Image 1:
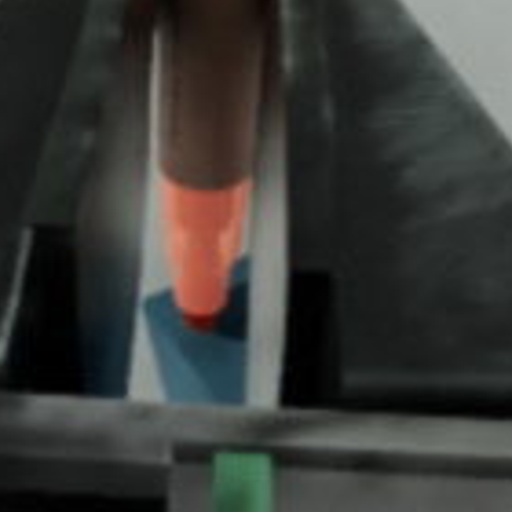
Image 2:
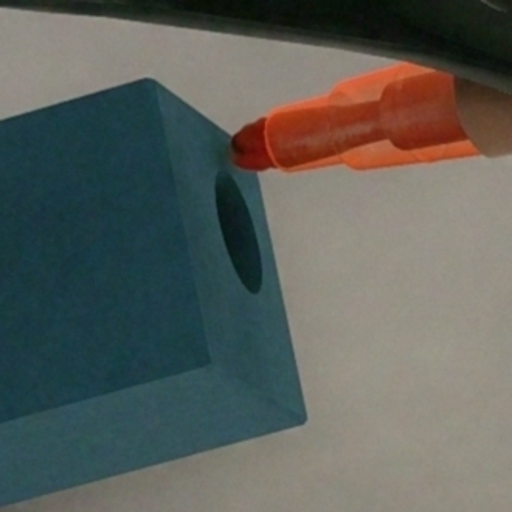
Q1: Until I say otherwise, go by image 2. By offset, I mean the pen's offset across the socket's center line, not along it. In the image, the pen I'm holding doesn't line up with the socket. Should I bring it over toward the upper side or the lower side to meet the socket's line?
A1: lower
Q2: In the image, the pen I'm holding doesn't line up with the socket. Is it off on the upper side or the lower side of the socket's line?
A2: upper
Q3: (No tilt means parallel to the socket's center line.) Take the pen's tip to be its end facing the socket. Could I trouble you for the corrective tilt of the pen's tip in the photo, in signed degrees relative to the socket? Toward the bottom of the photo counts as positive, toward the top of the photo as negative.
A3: +4°
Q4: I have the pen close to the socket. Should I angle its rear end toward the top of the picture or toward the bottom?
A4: Top
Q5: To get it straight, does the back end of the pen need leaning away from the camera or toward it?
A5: Away from the camera
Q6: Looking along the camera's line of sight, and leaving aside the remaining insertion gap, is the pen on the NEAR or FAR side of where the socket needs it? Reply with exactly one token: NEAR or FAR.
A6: FAR
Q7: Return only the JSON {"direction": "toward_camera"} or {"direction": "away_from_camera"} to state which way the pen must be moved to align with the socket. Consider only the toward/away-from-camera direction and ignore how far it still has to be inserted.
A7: {"direction": "toward_camera"}
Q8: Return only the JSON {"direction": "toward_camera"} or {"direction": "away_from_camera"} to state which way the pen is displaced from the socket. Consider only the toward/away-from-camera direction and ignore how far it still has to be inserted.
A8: {"direction": "away_from_camera"}
